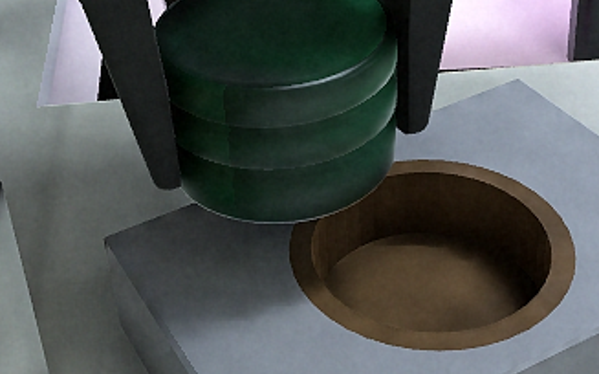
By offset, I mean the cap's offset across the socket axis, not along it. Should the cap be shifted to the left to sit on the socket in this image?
No
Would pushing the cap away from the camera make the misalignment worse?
Yes
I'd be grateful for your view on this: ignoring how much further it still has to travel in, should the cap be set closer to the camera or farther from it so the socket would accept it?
closer
